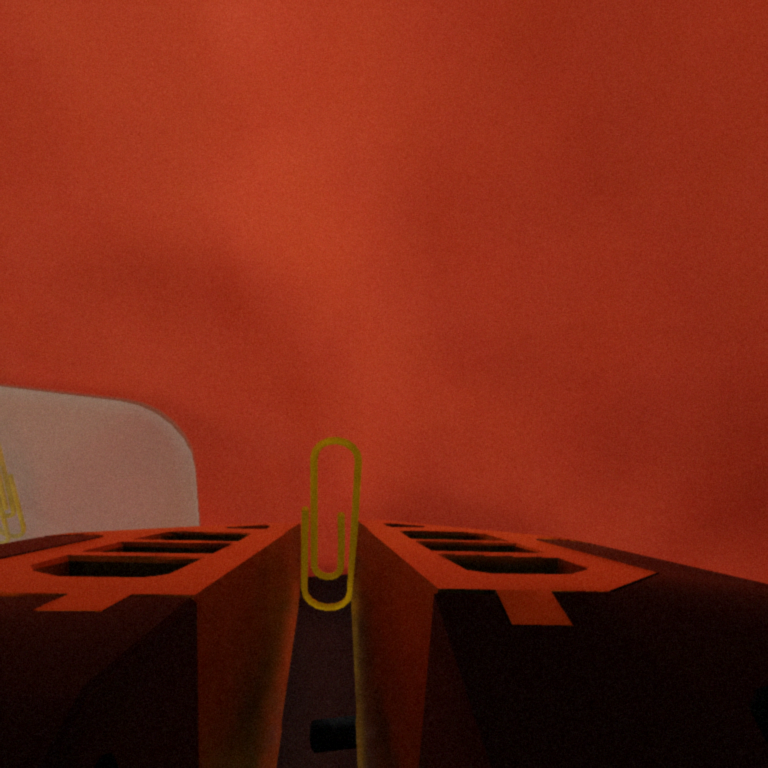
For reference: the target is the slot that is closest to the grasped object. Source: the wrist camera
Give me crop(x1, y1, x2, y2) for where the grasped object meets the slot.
crop(100, 358, 510, 768)
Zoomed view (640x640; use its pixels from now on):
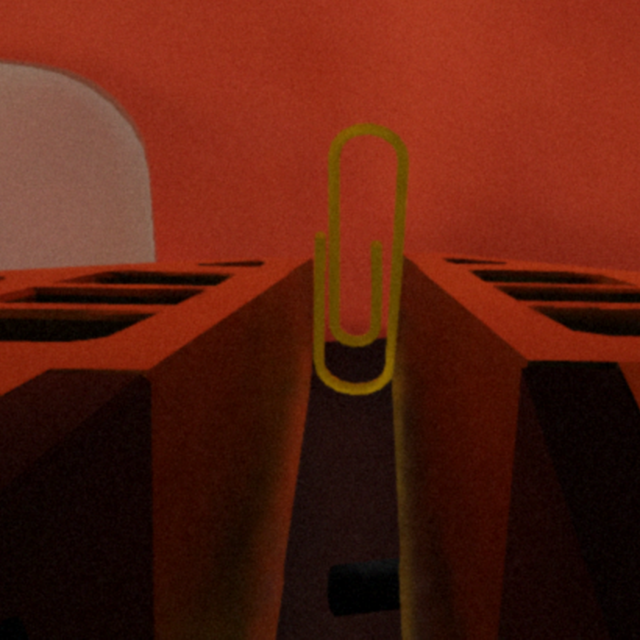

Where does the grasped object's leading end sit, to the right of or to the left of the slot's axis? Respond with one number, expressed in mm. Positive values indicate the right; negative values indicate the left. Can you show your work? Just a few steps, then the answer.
Leading end at [353, 392], slot at [383, 584]
Gap along the axis ≈ 34.4 mm
Pushed straight in, it lands at [345, 581]
Its miss has a component of 37.5 px to the left
Scale that way ≈ 7.81 px/mm
Offset = 37.5 / 7.81 = 4.8 mm
So: -4.8

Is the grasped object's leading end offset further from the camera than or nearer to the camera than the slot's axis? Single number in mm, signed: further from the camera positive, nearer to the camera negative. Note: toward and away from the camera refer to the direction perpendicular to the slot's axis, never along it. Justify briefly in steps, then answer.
Leading end at [353, 392], slot at [383, 584]
Gap along the axis ≈ 34.4 mm
Pushed straight in, it lands at [345, 581]
Its miss has a component of 2.3 px further from the camera
Scale that way ≈ 7.9 px/mm
Offset = 2.3 / 7.9 = 0.3 mm
So: 0.3

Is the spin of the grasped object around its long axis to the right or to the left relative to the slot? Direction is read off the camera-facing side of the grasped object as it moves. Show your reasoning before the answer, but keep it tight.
Across its leading end, its midline runs from [324, 390] to [383, 395]
Matched to the slot, that would run from [324, 395] to [383, 390]
So it's rolled about 11° to the left
So: left

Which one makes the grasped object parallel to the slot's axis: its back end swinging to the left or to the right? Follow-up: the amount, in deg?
1° right

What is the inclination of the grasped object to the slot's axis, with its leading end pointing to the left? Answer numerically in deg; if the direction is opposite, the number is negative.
-1

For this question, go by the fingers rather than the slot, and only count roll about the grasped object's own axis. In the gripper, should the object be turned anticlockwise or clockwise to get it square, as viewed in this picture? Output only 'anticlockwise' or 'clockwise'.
anticlockwise

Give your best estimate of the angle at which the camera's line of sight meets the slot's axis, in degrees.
31

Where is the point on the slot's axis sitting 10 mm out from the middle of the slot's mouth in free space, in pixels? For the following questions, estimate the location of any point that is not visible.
[386, 535]

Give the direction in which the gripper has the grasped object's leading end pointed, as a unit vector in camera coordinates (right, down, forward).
[-0.06, 0.90, 0.44]

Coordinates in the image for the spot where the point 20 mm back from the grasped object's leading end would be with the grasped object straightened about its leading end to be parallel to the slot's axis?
[359, 252]
